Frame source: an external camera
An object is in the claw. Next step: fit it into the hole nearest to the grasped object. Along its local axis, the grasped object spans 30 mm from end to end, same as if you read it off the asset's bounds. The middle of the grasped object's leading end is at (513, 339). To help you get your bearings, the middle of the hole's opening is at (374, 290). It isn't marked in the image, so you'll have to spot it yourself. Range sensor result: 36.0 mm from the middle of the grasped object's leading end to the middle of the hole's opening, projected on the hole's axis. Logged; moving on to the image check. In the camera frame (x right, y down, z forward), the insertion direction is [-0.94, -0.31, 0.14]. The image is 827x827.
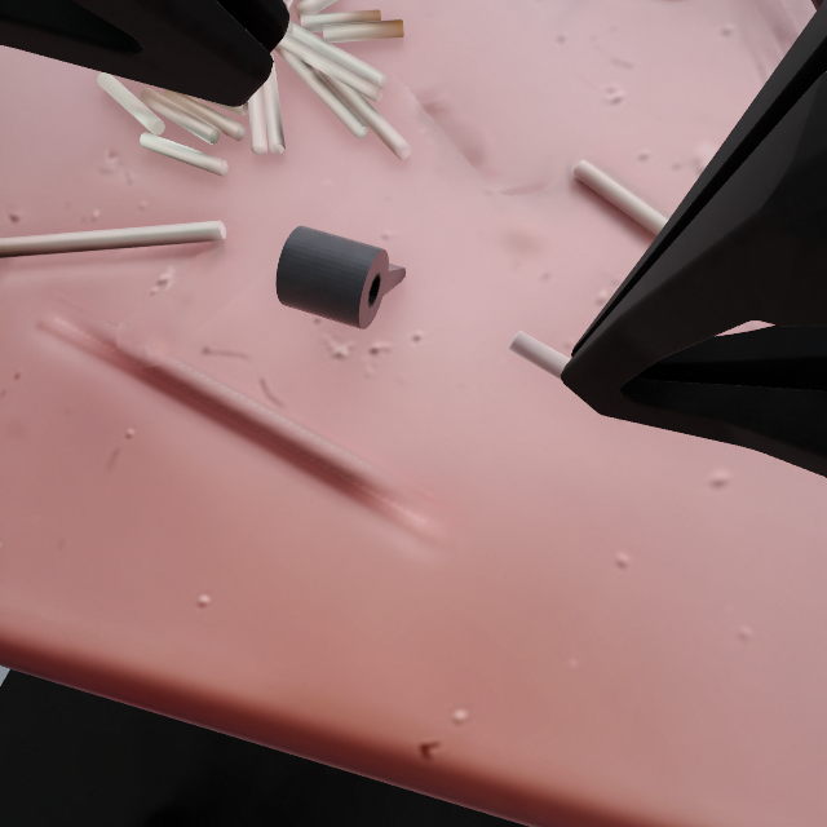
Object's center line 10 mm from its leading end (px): (551, 361)
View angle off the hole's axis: 74.8 degrees
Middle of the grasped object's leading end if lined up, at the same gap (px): (515, 332)
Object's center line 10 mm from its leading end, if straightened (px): (556, 352)

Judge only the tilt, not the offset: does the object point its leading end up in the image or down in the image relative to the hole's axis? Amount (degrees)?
12.7 degrees up

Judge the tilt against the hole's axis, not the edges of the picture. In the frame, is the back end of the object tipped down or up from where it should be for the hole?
down

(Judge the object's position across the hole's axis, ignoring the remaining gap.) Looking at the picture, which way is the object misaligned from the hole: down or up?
Down

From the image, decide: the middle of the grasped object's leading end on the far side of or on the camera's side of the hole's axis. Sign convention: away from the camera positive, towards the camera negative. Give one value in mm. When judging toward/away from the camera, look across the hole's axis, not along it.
-7

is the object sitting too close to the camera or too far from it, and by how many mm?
too close to the camera, 7 mm
